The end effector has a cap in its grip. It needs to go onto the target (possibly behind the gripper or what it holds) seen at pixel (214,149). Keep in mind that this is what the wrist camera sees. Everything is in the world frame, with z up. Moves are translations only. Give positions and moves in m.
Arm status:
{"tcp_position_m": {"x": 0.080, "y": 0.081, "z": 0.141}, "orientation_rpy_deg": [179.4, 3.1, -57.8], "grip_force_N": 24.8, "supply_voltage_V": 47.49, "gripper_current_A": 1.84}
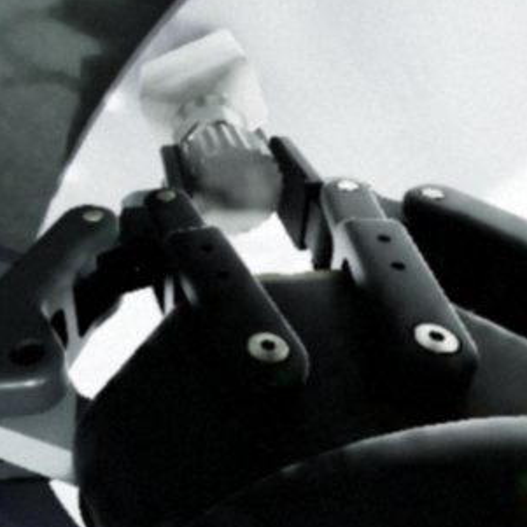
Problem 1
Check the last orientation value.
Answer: [179.4, 3.1, -57.8]
